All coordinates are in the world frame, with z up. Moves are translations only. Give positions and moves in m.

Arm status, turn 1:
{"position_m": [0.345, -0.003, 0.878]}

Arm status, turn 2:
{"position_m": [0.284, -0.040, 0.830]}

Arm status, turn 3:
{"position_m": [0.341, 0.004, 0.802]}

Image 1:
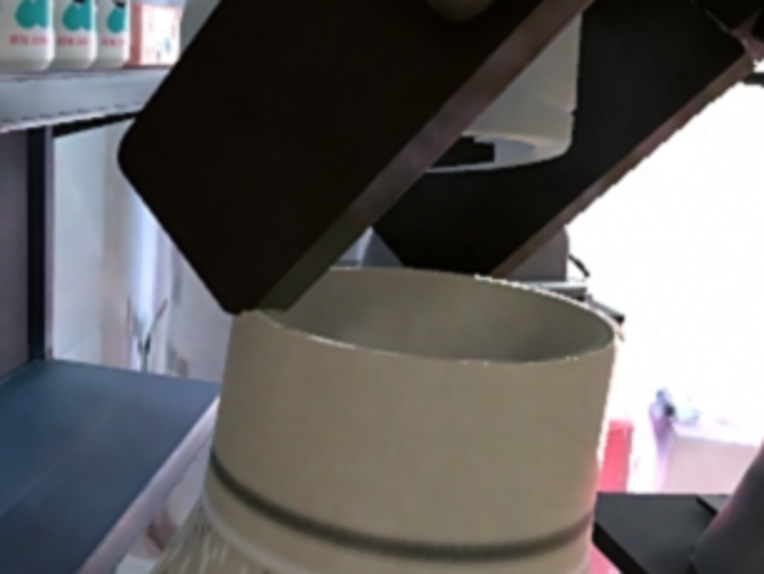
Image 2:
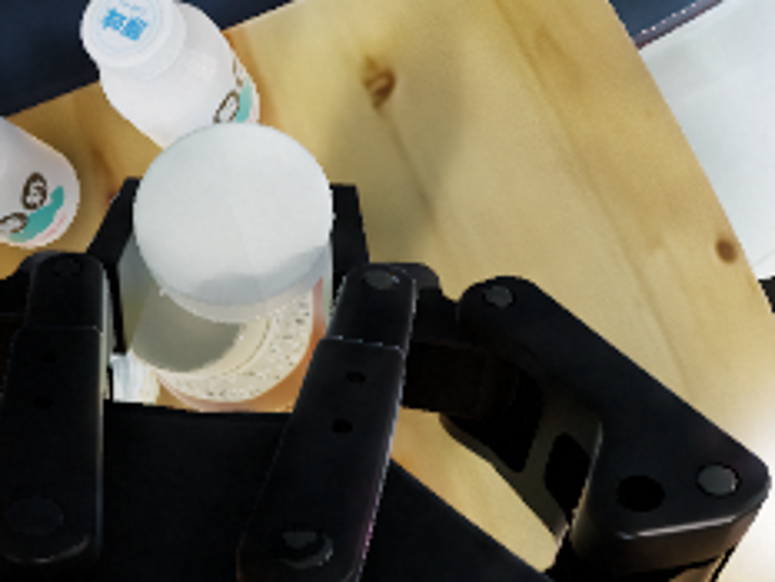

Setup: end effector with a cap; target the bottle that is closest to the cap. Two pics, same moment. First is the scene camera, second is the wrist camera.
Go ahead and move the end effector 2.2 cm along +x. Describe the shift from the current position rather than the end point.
[0.022, 0.000, 0.000]
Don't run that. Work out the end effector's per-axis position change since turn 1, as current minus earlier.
[-0.004, 0.007, -0.076]
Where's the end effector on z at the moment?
0.802 m
